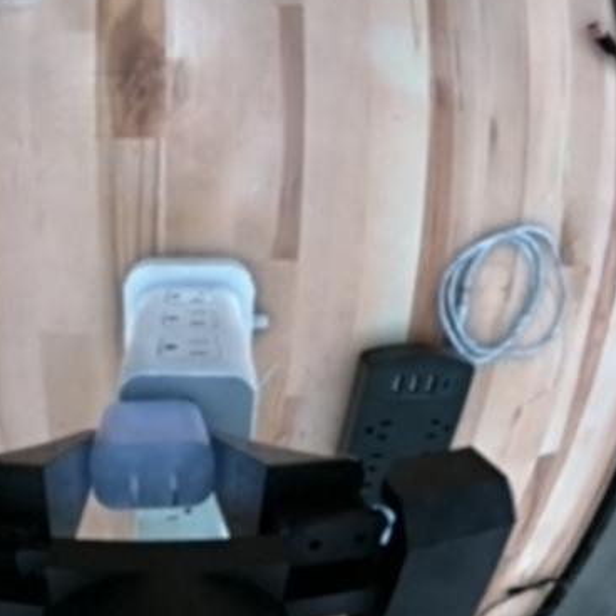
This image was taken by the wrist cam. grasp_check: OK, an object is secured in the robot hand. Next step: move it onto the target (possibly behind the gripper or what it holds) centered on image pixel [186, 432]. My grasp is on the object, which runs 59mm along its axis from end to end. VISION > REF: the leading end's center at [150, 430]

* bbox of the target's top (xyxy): [114, 370, 260, 484]
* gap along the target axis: 7.1 mm
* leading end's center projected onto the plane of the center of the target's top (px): [151, 421]
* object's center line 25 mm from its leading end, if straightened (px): [145, 465]

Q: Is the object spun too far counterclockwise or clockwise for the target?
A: Counterclockwise

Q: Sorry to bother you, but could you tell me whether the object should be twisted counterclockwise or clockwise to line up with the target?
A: Clockwise

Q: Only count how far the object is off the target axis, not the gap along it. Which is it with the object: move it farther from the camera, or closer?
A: Move it farther from the camera, 4.6 mm.

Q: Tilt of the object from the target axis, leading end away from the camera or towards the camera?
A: away

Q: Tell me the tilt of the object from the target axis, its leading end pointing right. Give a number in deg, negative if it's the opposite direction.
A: -5

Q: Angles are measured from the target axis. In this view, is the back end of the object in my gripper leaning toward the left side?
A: No
